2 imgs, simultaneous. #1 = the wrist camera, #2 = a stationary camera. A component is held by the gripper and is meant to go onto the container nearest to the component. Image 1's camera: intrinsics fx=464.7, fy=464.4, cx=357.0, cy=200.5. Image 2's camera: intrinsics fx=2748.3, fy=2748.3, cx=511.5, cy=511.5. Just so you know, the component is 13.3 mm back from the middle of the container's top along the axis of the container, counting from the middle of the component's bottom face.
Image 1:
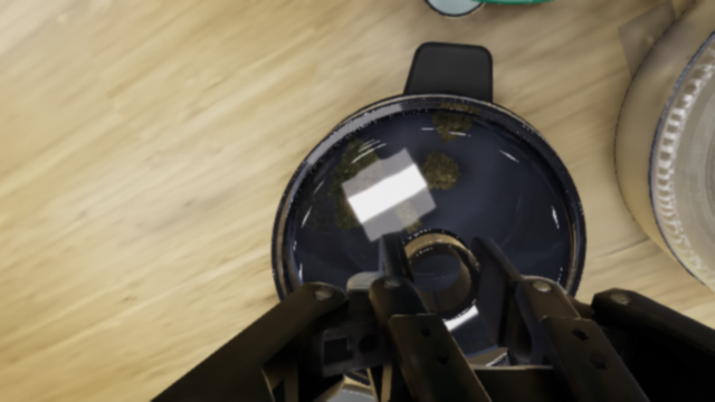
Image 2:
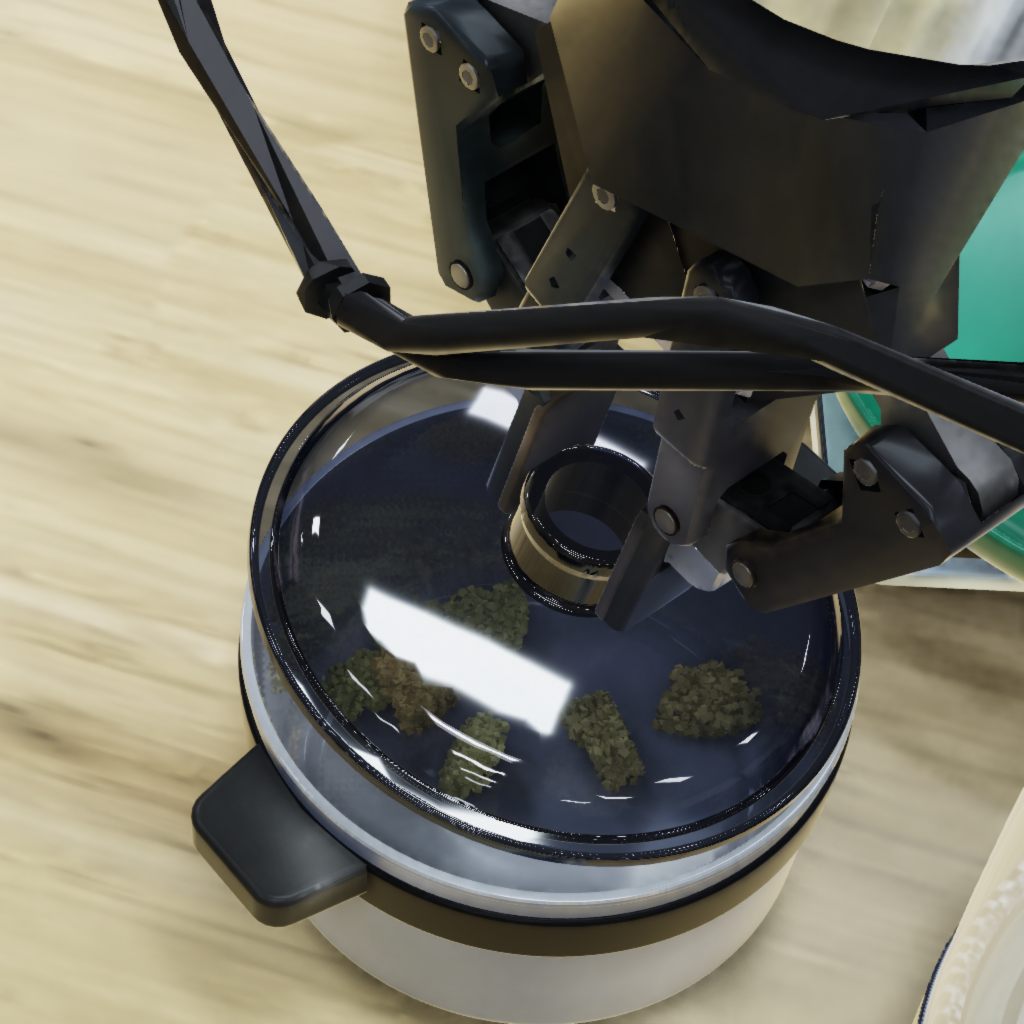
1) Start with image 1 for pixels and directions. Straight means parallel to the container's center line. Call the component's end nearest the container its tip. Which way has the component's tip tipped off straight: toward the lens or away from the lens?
Away from the lens, by 7°.

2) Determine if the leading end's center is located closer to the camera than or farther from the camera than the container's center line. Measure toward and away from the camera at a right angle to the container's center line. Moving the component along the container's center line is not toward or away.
Closer

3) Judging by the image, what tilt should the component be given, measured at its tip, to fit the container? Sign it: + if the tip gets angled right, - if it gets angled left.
8°

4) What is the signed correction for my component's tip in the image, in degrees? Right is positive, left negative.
8°
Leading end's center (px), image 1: [427, 255]
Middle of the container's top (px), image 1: [428, 242]
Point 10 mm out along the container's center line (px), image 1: [428, 253]
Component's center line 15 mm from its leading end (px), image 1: [434, 269]
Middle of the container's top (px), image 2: [552, 630]
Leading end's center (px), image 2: [559, 588]
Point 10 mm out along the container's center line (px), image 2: [556, 601]
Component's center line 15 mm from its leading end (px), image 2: [579, 544]
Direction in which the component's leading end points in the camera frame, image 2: [-0.25, 0.59, 0.77]
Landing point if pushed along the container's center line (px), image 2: [553, 627]
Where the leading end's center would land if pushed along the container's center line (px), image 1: [427, 241]

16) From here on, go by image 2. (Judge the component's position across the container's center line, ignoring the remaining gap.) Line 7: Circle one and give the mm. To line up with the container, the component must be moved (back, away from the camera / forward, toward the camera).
Forward, toward the camera, 0.8 mm

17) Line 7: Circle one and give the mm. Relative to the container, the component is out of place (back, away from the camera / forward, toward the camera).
Back, away from the camera, 0.8 mm
